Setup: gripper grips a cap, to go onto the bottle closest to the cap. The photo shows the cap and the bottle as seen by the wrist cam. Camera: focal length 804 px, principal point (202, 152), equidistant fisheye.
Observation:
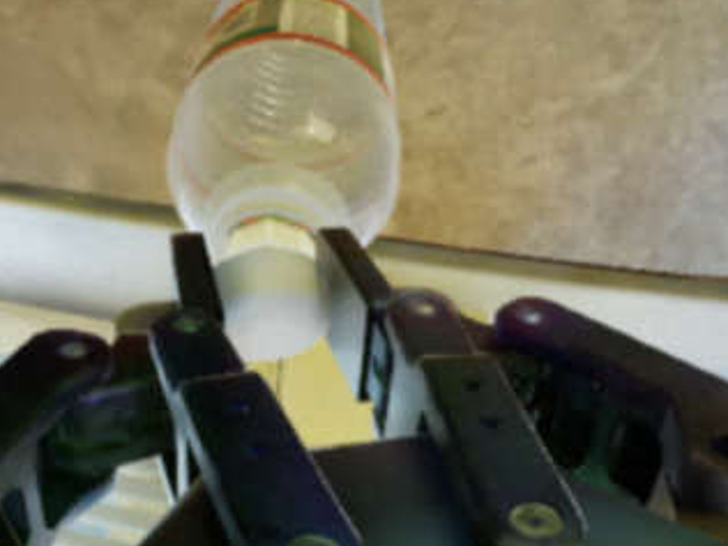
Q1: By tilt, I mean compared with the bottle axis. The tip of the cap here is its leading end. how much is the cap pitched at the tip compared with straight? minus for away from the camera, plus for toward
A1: +11°

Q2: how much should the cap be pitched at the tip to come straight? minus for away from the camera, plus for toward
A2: -11°

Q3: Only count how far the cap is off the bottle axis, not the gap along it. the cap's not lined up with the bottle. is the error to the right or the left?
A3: to the left

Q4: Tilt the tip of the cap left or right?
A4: Right

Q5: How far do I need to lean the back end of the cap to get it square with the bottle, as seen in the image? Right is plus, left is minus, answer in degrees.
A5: -14°

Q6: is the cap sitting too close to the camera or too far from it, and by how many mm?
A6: too close to the camera, 3.3 mm

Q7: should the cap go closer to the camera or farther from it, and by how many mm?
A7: farther from the camera, 3.3 mm
